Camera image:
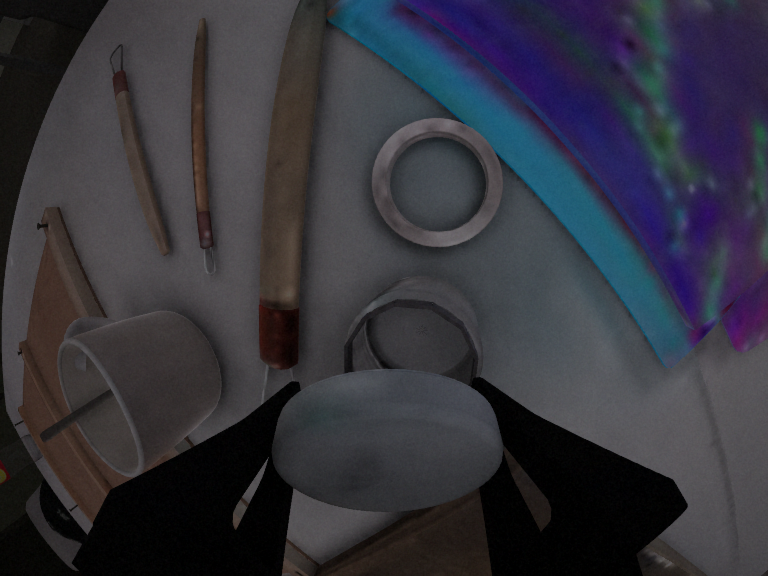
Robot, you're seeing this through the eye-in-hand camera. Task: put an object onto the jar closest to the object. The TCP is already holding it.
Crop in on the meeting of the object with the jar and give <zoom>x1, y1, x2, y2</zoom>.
<zoom>210, 156, 630, 576</zoom>
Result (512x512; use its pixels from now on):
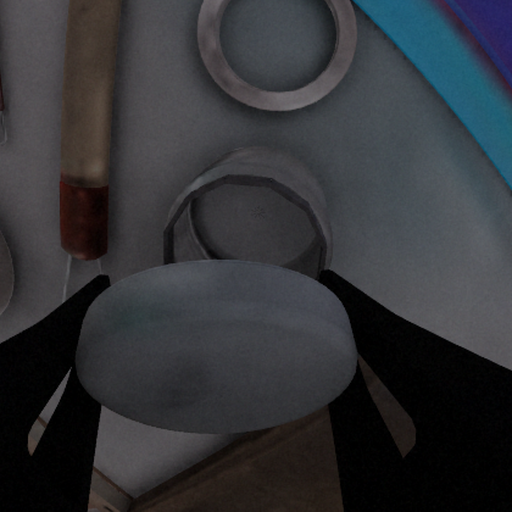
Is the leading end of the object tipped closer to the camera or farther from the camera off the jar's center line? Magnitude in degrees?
19 degrees closer
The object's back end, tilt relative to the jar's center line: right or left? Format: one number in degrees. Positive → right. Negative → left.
16
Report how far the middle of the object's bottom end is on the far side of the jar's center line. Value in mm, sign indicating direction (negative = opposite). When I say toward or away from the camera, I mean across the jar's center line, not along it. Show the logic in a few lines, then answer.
Leading end at (216, 349), jar at (242, 260)
Gap along the axis ≈ 44.6 mm
Pushed straight on, it lands at (243, 267)
Its miss has a component of 6.1 px farther from the camera
Scale that way ≈ 2.77 px/mm
Offset = 6.1 / 2.77 = 2.2 mm
Final answer: 2.2
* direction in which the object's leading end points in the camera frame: [-0.01, -0.54, 0.84]
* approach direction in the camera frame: [0.20, -0.19, 0.96]
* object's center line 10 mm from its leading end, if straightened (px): (206, 376)
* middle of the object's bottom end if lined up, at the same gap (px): (214, 341)
